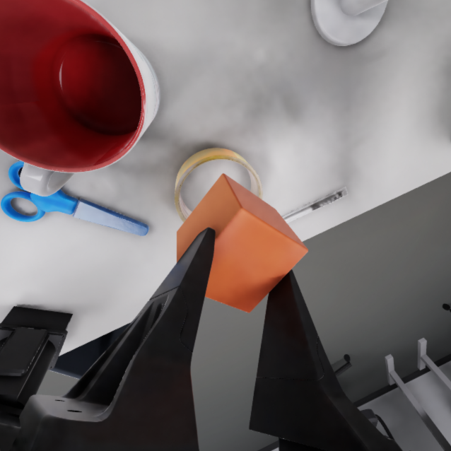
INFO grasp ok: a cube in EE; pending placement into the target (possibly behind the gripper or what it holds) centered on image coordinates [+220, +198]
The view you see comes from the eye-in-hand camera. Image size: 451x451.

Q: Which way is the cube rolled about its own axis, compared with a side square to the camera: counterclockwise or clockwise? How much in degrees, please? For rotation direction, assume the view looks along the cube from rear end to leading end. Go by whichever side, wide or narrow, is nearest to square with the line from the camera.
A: Counterclockwise, 33.5°
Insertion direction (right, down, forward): [-0.22, -0.41, 0.89]
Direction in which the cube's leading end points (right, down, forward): [-0.24, -0.40, 0.88]
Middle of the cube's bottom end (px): (227,220)
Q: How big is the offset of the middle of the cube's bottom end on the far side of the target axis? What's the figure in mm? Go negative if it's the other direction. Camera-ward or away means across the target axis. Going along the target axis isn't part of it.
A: -16
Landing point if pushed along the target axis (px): (215,184)
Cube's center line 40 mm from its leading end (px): (242,258)
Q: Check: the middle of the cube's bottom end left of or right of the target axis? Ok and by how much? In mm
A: 0 mm
